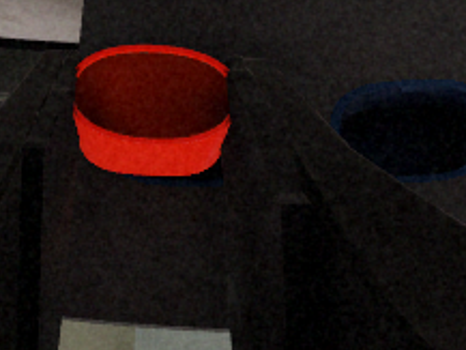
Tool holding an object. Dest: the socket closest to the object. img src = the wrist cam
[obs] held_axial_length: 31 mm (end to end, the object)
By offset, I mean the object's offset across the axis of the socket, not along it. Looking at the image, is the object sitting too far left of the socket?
Yes
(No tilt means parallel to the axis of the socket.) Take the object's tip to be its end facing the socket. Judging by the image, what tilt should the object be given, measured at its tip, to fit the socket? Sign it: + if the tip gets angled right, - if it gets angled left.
10°
